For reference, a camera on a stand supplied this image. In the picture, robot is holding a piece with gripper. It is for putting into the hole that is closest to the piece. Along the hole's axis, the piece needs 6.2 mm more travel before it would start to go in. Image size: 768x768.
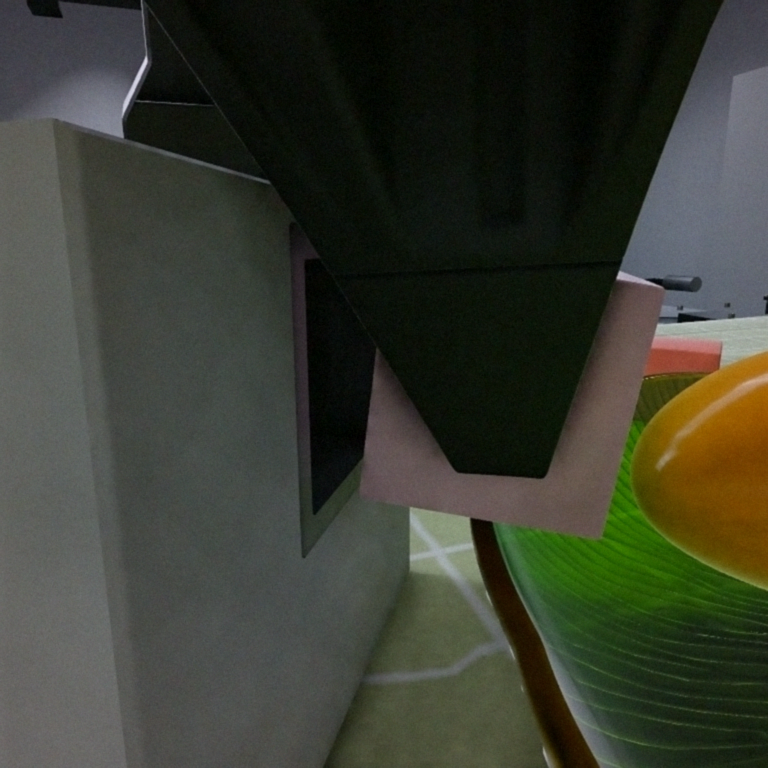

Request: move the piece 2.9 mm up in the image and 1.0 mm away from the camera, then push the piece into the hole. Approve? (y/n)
No. That move goes the wrong way. Swing the piece's rear end 6.4° up in the image and 8.7° towards the camera, pivoting on its leading end. Twist it 2.5° clockwise, as seen from its rear end. Shift the piece 2.9 mm down in the image and 1.0 mm away from the camera. Then slide it straight in.

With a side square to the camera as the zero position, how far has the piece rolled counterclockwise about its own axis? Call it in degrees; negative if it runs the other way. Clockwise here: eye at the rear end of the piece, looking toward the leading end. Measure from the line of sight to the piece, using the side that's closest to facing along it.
12.9

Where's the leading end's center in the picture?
(384,353)

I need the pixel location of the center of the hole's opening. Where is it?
(349,370)

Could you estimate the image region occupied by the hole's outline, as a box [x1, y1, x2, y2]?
[303, 256, 379, 516]

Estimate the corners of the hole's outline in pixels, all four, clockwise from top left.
(303,256), (377,258), (379,443), (312,516)

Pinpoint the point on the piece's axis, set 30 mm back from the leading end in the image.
(577,383)

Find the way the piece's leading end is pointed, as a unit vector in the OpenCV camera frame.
[-0.98, -0.15, 0.10]

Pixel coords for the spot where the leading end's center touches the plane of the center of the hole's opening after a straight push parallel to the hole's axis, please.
(348,352)

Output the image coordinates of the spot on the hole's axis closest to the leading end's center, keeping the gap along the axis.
(385,372)
